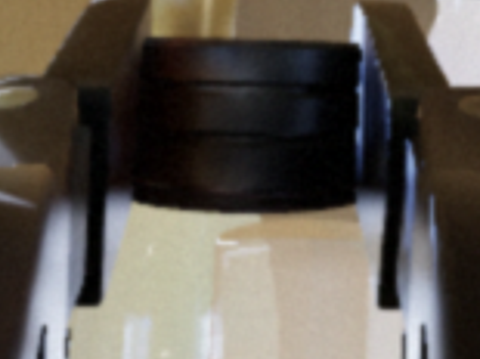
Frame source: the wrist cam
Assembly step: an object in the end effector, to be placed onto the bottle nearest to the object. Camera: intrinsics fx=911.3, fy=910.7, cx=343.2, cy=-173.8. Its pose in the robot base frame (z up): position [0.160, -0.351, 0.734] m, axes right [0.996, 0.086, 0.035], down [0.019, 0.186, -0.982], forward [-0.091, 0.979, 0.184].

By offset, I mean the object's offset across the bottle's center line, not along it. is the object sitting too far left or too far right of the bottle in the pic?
too far left
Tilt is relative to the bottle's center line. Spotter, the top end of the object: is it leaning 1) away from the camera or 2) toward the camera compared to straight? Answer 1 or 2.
1
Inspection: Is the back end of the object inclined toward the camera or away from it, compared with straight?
The back end is inclined 4° away from the camera.
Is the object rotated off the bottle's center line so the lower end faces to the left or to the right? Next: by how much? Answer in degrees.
0 deg
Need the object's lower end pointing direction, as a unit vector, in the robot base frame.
[0.01, -0.06, -1.00]
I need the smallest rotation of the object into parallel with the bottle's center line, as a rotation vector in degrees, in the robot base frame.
[3, 1, 0]
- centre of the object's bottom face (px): x=245, y=195
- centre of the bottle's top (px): x=316, y=243
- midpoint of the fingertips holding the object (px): x=251, y=71
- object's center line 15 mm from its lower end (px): x=251, y=71
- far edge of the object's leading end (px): x=250, y=179
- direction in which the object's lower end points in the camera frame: [-0.03, 0.97, -0.24]
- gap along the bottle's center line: 5.4 mm
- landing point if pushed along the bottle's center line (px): x=242, y=241
